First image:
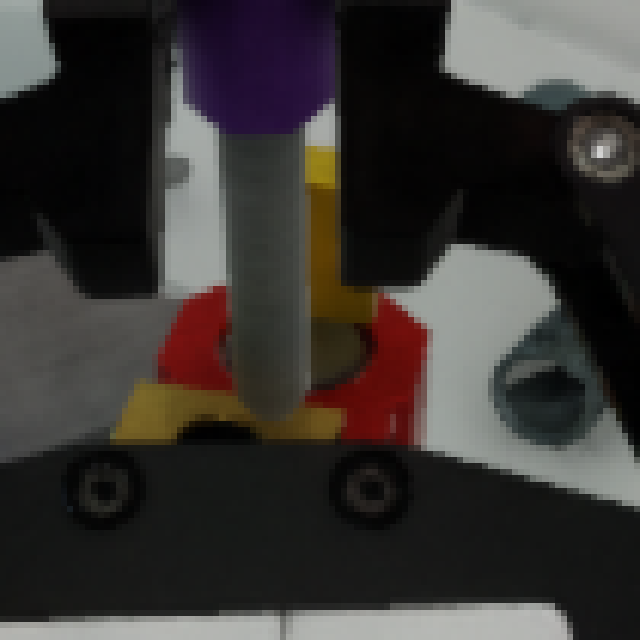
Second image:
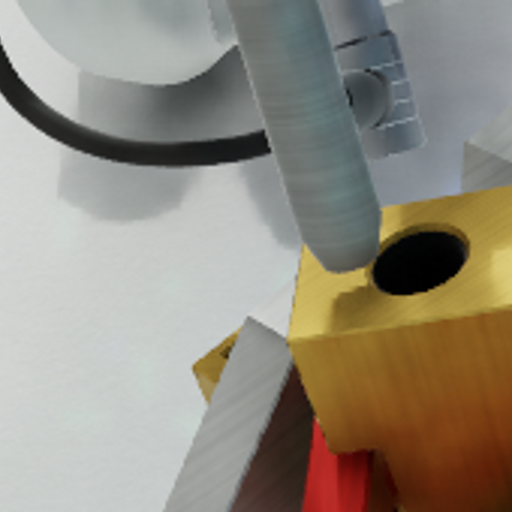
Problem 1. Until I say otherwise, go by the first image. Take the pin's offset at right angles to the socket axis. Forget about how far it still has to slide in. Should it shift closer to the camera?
Yes
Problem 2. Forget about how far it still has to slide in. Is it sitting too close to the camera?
No
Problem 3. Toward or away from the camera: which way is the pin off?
Away from the camera
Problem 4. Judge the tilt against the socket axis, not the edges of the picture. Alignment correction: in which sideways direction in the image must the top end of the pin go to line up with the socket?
Right
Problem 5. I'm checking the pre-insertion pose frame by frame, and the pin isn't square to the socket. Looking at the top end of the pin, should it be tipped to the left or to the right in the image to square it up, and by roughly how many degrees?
To the right, about 2°
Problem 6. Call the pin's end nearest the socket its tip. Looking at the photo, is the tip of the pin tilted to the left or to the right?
To the right.
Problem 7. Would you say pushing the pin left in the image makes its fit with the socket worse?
No
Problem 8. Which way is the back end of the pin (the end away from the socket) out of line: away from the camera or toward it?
Toward it
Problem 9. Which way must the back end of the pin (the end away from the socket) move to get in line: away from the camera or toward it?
Away from the camera
